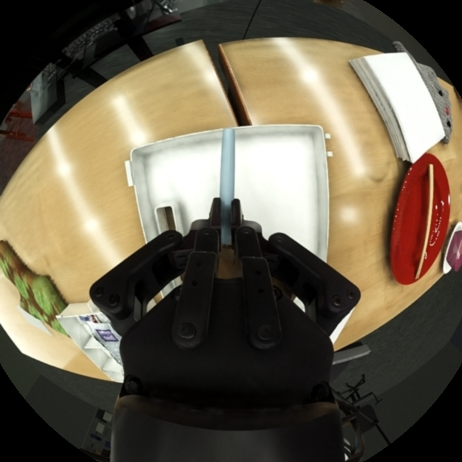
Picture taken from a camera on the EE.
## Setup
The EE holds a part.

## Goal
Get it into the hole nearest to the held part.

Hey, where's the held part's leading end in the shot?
(225, 246)
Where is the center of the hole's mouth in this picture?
(228, 246)
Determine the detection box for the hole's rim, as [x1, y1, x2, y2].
[222, 244, 234, 248]
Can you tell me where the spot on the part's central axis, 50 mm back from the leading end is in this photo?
(227, 195)
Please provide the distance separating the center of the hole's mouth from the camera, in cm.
16.7 cm
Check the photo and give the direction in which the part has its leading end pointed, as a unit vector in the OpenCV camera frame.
[-0.04, 0.80, 0.60]
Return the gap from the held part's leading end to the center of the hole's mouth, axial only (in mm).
1.1 mm
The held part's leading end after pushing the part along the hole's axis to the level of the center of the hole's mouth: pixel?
(225, 247)
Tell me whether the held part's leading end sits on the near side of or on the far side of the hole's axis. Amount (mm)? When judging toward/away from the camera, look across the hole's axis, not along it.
Can't tell exactly from this view: somewhere between 6.0 mm to the near side and 5.0 mm to the far side. A closer look or another angle would help.
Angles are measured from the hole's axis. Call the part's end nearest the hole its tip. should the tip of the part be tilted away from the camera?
no
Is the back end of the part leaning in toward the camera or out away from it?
toward
